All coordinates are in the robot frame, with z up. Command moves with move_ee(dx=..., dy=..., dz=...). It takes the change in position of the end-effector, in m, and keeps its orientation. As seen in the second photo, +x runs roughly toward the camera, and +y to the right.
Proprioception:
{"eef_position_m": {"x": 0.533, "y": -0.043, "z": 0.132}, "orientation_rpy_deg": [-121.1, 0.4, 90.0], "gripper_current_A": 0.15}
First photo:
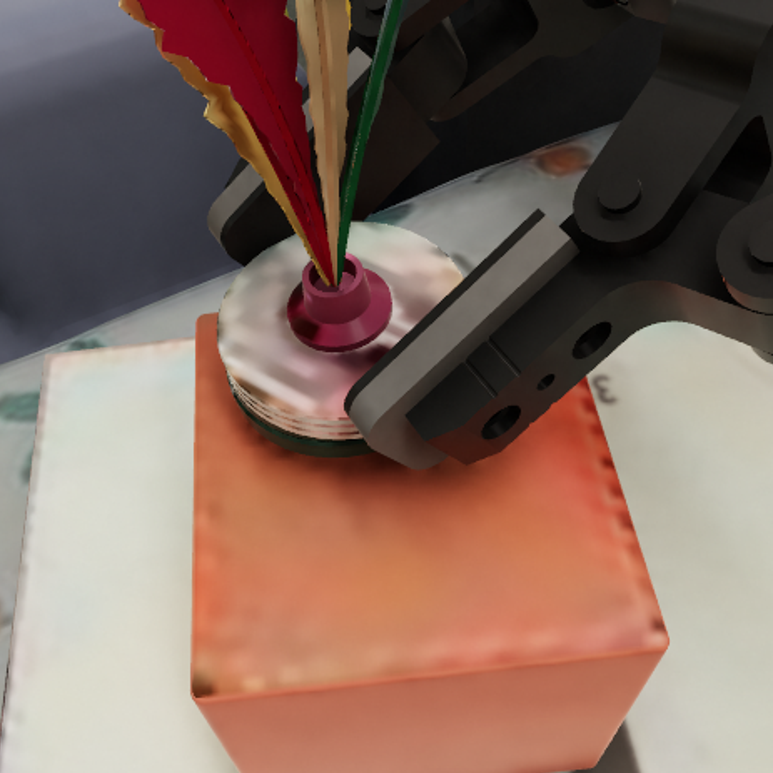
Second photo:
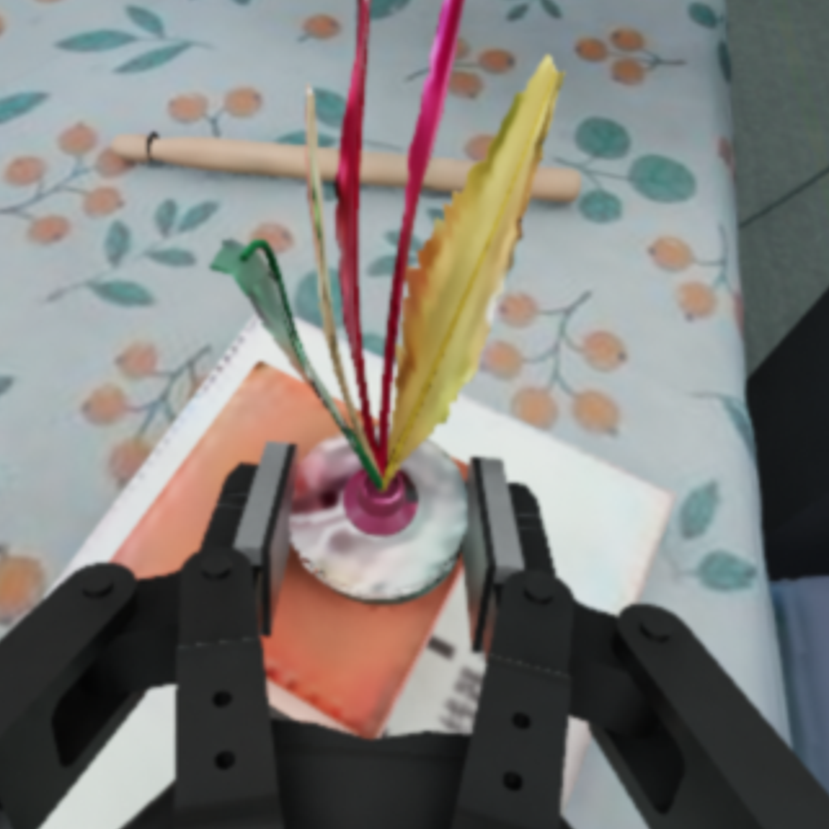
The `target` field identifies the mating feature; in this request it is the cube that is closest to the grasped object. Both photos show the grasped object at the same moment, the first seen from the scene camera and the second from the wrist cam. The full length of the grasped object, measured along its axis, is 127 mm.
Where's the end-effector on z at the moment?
0.132 m

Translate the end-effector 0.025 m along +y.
move_ee(dx=0.000, dy=0.025, dz=0.000)

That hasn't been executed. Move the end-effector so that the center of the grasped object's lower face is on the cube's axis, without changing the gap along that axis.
move_ee(dx=0.000, dy=-0.017, dz=0.000)
